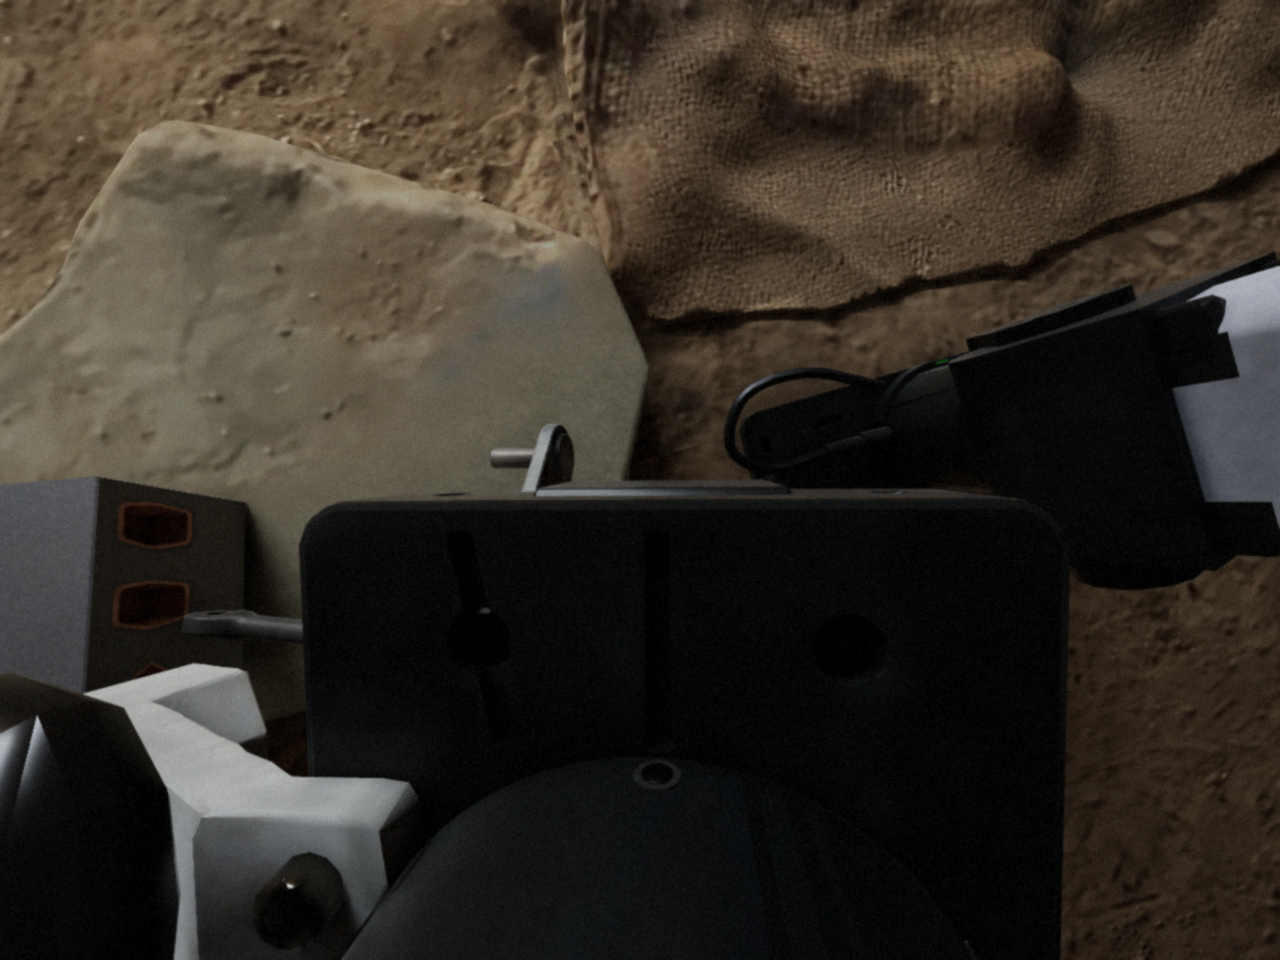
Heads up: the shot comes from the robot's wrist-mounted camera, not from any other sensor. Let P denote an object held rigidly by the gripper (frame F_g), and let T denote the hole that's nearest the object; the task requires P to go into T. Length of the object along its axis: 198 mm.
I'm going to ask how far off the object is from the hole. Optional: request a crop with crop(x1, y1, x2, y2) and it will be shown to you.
crop(70, 430, 420, 780)
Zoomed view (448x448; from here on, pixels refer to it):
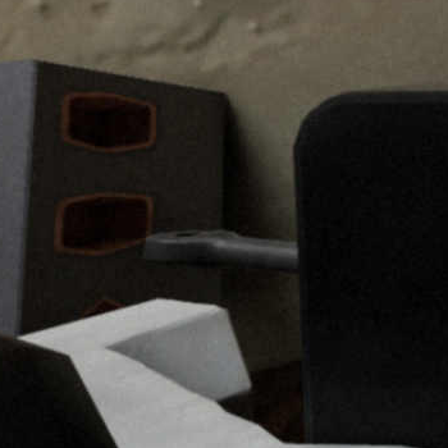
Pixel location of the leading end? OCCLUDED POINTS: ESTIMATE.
[162, 244]
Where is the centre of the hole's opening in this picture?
[107, 223]
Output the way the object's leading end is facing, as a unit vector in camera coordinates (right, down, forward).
[-0.99, -0.01, 0.17]
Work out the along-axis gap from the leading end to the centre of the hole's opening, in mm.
11 mm
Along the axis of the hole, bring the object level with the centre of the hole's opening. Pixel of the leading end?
[118, 249]
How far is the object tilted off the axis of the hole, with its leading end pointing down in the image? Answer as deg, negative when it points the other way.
-8
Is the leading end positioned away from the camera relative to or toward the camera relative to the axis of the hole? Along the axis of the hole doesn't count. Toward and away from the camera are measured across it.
away
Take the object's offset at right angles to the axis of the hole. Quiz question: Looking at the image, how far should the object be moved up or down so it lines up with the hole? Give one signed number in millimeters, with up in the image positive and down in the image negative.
+7 mm
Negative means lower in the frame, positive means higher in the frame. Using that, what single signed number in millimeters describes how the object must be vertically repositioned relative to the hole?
+7 mm
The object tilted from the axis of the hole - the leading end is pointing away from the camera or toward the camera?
away
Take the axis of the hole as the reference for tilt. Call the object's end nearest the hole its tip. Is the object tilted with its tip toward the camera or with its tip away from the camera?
It's tilted 13° with its tip away from the camera.
